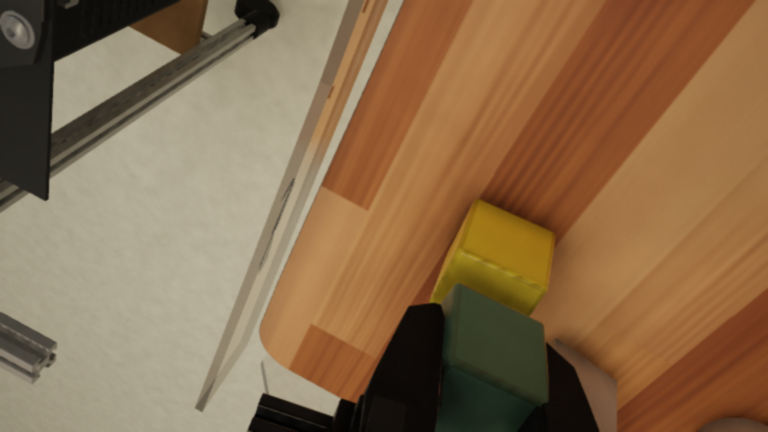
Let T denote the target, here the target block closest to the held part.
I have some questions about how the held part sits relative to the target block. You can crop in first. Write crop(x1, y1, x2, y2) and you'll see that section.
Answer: crop(350, 130, 640, 420)
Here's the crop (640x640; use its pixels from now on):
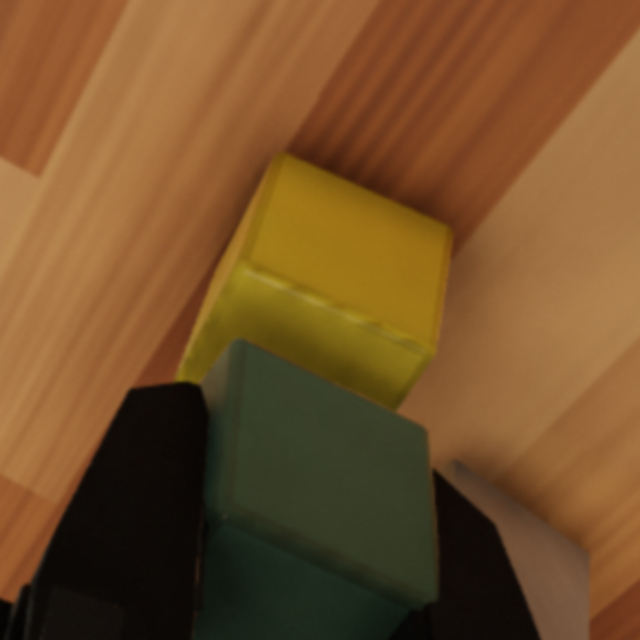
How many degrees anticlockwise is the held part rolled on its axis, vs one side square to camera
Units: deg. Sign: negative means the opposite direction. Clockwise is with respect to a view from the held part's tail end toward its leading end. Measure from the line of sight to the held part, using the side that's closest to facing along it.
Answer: -27.5
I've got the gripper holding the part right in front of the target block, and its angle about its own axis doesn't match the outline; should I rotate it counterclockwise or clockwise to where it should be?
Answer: Rotate it 8.0° counterclockwise.
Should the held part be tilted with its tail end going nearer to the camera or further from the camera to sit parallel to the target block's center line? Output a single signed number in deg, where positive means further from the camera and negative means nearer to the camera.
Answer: 1.1
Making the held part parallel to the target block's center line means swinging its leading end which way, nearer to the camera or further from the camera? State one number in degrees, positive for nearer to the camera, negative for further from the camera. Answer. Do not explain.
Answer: 1.1
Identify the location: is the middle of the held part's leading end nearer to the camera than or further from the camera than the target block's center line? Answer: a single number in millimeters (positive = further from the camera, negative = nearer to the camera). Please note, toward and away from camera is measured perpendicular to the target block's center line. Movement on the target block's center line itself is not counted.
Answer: -0.3
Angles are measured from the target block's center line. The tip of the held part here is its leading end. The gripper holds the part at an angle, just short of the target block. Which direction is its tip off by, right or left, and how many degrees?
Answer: Left, 8.0 degrees
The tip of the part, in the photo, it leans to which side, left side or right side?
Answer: left
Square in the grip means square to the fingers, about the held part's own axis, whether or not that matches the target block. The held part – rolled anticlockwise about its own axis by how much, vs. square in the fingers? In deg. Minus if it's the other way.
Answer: -8.6
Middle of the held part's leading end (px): (278, 445)
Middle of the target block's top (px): (295, 377)
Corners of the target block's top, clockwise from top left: (236, 261), (439, 353), (350, 484), (165, 399)
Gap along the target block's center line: 13.6 mm
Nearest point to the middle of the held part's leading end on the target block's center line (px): (276, 446)
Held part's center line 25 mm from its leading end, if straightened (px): (236, 595)
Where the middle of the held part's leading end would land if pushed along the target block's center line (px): (296, 376)
